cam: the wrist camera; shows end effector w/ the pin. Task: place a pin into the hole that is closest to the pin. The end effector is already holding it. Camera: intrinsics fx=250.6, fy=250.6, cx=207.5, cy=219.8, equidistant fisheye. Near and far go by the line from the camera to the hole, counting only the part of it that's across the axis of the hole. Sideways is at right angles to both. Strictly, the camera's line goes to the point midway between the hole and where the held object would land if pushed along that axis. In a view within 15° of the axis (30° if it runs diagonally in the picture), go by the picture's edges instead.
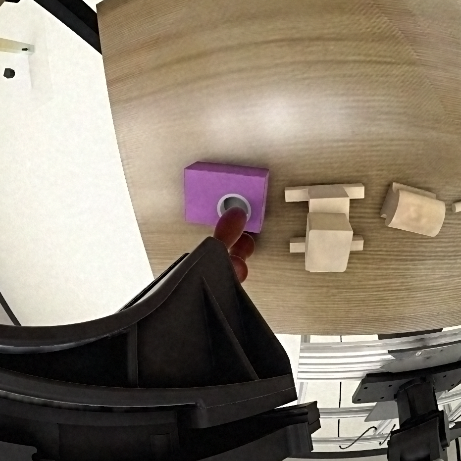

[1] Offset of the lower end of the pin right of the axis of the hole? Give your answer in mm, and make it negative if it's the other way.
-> +4.0

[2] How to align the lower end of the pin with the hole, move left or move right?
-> Left

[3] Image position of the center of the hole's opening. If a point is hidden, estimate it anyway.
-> (233, 210)

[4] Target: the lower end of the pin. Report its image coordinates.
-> (236, 216)

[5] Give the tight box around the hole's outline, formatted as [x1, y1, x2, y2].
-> [220, 196, 247, 223]

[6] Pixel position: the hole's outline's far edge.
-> (227, 221)

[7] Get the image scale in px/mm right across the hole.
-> 1.3

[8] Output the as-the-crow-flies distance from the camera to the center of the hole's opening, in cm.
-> 19.9 cm

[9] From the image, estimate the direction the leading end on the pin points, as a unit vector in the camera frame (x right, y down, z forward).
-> [0.32, -0.41, 0.85]

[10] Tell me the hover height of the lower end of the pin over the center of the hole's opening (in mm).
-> 8.6

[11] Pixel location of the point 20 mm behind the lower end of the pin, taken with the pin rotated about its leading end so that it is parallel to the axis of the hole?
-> (230, 227)

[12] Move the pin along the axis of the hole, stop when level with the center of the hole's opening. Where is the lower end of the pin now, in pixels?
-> (238, 211)

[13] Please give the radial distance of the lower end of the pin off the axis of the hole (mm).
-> 4.2
